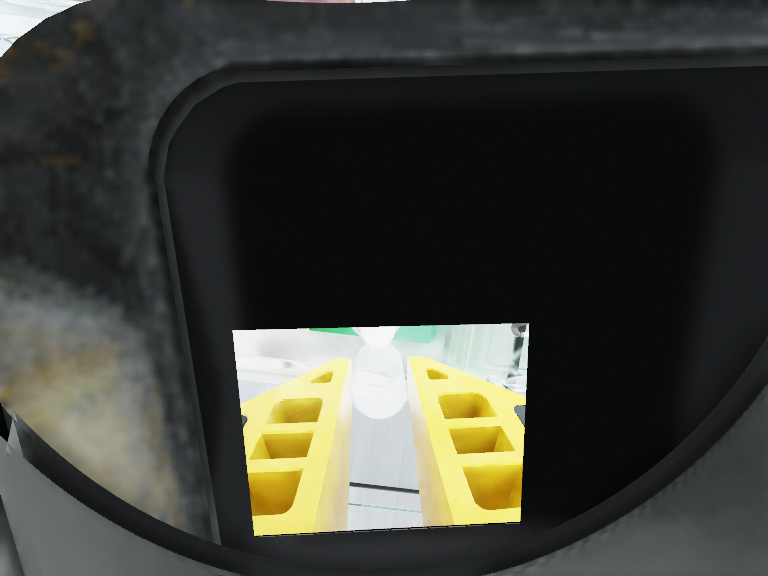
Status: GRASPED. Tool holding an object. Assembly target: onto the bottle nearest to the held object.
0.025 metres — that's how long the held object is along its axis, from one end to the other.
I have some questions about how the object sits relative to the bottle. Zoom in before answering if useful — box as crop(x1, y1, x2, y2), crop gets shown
crop(330, 280, 460, 410)
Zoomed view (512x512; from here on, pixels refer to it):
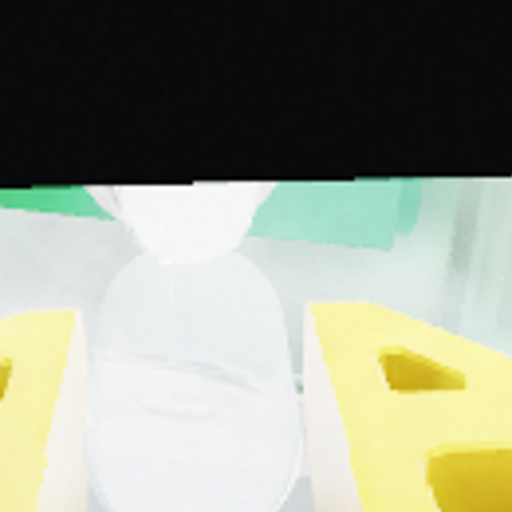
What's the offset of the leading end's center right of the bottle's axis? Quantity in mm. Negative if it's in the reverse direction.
0.0
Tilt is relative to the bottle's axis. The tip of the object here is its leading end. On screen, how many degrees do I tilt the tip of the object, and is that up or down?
3°, down
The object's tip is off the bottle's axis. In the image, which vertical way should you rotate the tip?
Down
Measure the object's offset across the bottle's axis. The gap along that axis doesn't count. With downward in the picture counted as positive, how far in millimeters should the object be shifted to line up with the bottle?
-7.8 mm
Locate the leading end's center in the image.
(190, 332)
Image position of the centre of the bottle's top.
(188, 205)
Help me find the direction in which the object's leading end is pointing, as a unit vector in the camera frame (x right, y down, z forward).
[-0.02, -0.16, 0.99]
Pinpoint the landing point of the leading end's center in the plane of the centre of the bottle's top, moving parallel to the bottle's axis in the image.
(188, 285)
